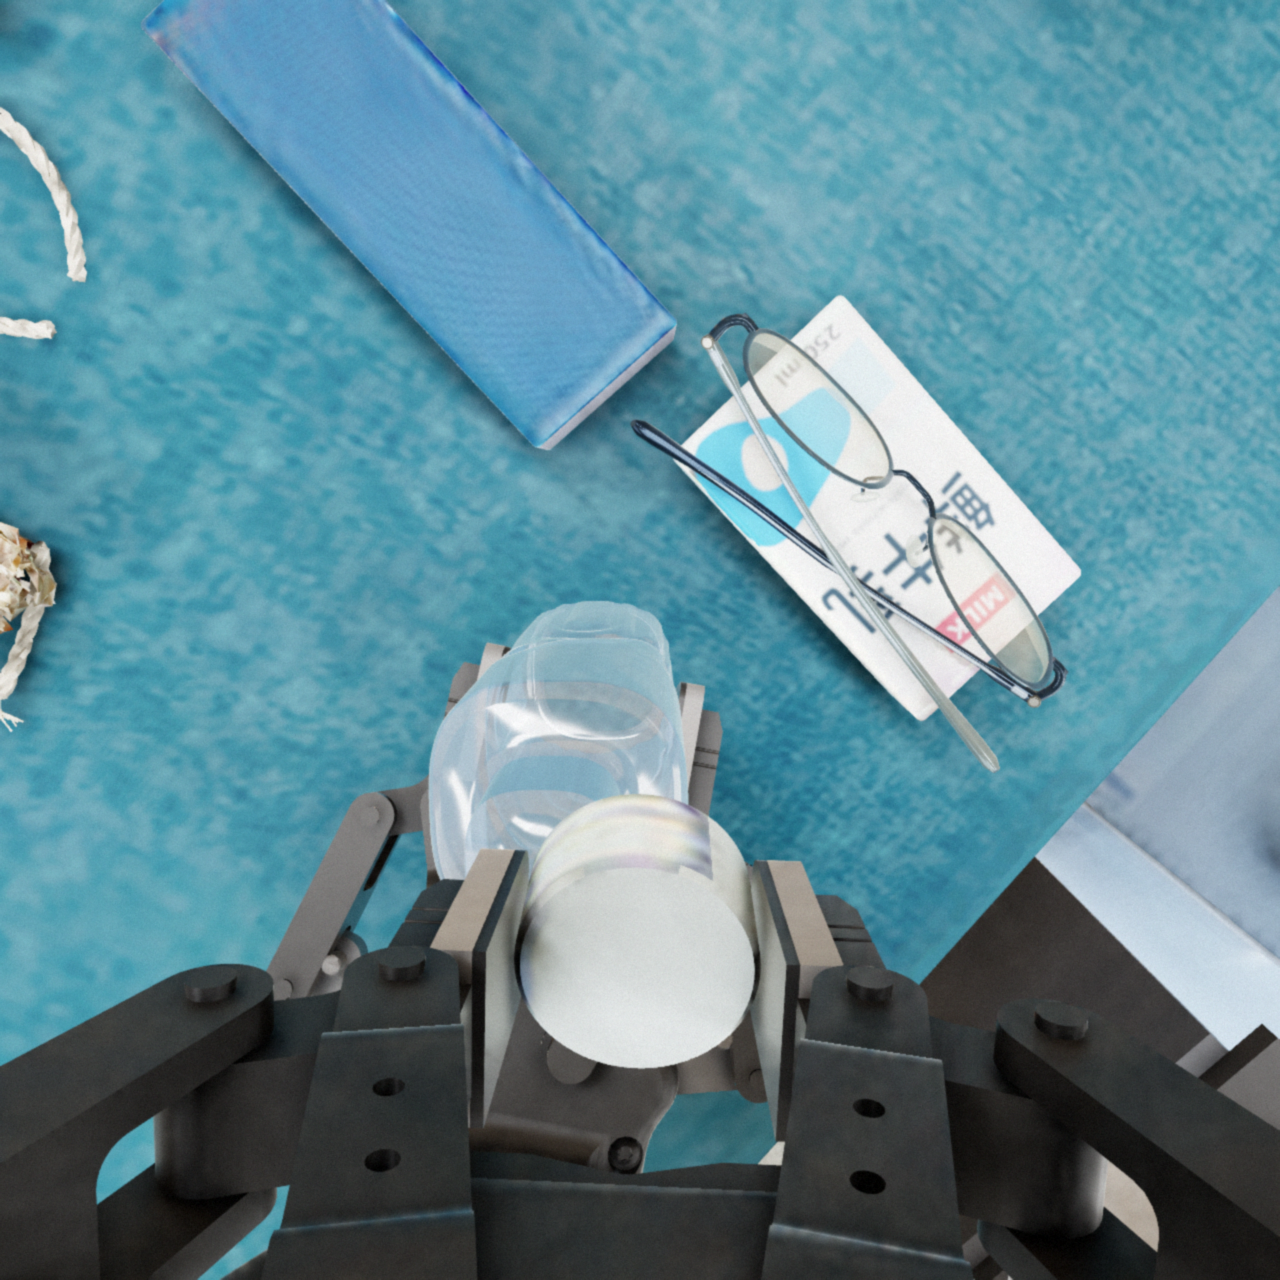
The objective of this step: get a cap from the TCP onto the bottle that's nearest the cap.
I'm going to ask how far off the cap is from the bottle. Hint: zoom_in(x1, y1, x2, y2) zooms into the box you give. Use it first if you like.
zoom_in(430, 600, 1030, 1200)
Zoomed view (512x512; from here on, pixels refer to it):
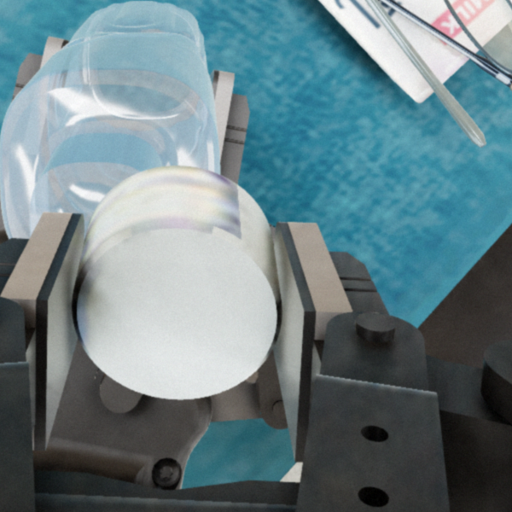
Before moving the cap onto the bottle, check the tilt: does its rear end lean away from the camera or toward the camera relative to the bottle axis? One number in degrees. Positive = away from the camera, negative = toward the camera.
11.0
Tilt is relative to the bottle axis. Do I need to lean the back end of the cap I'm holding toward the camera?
Yes.
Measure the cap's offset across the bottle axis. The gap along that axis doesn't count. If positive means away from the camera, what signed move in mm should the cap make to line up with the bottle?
+3 mm
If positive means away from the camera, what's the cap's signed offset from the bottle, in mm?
-3 mm
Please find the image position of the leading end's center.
(179, 251)
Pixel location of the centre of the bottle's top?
(95, 228)
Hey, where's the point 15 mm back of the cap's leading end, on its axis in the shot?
(177, 305)
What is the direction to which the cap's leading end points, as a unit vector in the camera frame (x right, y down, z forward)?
[0.02, -0.35, 0.94]
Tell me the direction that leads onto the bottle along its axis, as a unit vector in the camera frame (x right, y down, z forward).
[0.01, -0.16, 0.99]
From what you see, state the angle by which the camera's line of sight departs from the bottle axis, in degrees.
22.3°
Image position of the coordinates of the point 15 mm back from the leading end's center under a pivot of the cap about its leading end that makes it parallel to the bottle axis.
(177, 289)
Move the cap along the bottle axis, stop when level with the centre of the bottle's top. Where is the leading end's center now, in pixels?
(180, 228)
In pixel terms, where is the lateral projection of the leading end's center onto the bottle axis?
(88, 252)
